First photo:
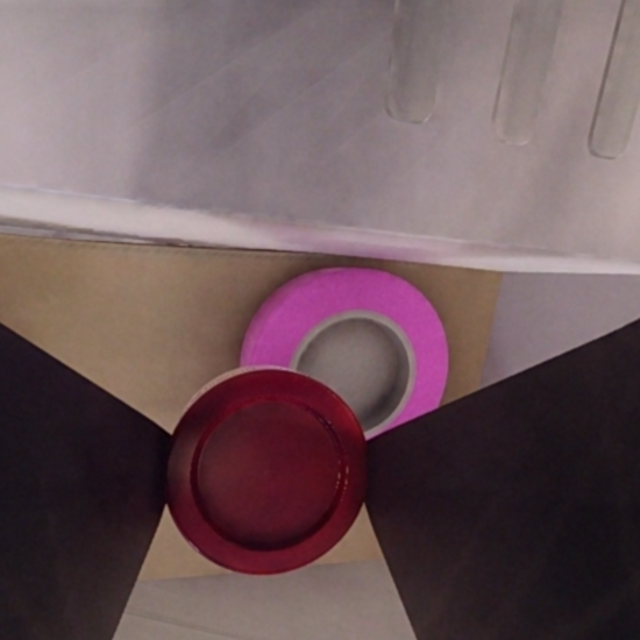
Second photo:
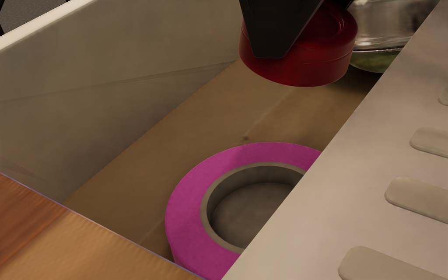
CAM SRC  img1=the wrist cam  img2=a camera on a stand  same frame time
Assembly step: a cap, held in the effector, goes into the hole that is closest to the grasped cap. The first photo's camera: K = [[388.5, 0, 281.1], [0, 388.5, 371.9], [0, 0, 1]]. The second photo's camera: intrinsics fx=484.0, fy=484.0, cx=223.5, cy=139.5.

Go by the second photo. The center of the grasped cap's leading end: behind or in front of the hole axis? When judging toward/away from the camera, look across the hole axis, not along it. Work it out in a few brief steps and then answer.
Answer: The second photo: leading end at (292, 54), hole at (263, 204)
The first photo: leading end at (262, 454), hole at (353, 378)
Let g be the gap along the axis, d the offset away from the second photo's camera, and s the offset to the right in the second photo
s ≈ 15.9 mm
In the second photo it looks 58.2 mm out along the axis: 0.7 g + 0.72 d - 0.04 s = 58.2
In the first photo it looks 28.5 mm across the axis (down is positive): 0.9 d - 0.44 s = 28.5
Solving: g = 43.5 mm, d = 39.4 mm
=> Behind
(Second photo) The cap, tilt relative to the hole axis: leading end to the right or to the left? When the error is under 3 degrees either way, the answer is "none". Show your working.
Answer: Leading end at (292, 54)
10 mm back along its center line: (297, 32)
If it were straight, that would be at (291, 31)
The difference has a component of 5.7 px to the right
At about 2.6 px/mm, that's 5.7 / 2.6 = 2.2 mm
Its tail end leans asin(2.2 / 10) = 13° that way, so its leading end points to the left
=> Left
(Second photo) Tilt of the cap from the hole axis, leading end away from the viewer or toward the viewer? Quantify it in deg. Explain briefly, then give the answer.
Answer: Leading end at (292, 54)
10 mm back along its center line: (297, 32)
If it were straight, that would be at (291, 31)
The difference has a component of 0.8 px toward the viewer
At about 1.17 px/mm, that's 0.8 / 1.17 = 0.7 mm
Its tail end leans asin(0.7 / 10) = 4° that way, so its leading end points away from the viewer
=> Away, 4 degrees
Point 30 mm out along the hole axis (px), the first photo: (391, 405)
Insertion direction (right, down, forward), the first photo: [-0.21, -0.26, 0.94]
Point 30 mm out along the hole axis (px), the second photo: (257, 146)
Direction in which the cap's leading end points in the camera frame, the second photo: [-0.09, 0.73, 0.67]
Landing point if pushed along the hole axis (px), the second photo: (296, 139)
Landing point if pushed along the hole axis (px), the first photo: (241, 397)
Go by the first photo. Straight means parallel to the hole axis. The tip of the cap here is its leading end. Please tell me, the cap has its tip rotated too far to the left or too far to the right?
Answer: Too far to the right.
